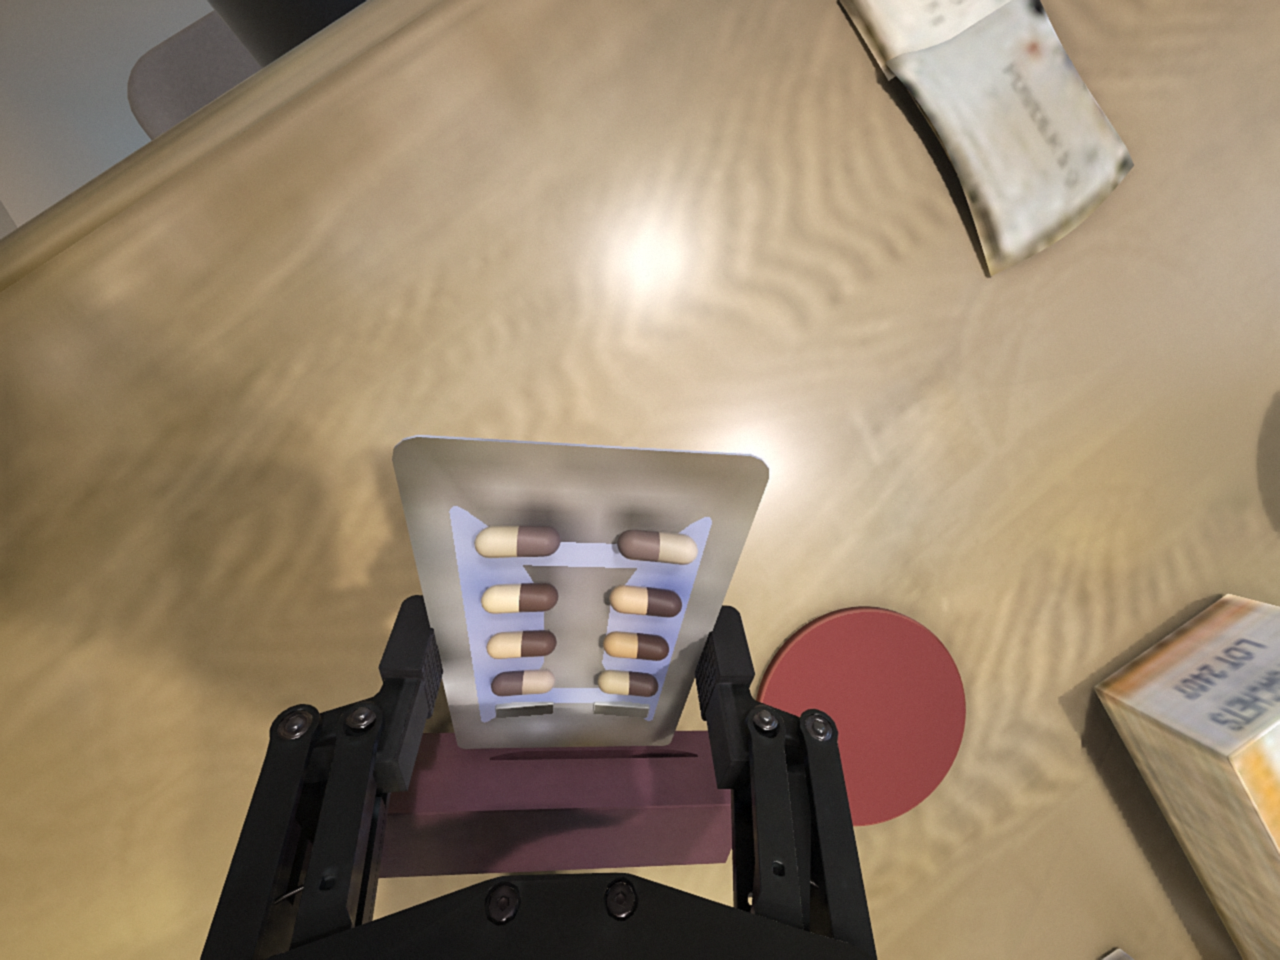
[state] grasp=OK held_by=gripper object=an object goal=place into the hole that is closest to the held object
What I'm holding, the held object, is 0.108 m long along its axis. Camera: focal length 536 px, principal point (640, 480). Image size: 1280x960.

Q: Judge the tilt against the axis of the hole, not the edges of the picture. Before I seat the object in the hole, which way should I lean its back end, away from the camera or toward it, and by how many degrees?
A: Away from the camera, by 10 degrees.
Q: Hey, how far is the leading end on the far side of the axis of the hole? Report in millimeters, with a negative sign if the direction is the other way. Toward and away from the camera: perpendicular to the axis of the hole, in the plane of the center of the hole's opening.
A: -0.4
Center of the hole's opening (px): (596, 754)
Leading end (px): (566, 747)
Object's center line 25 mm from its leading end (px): (570, 705)
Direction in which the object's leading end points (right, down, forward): [-0.12, 0.75, 0.65]
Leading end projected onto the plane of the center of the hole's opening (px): (566, 753)
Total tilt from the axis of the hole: 10°
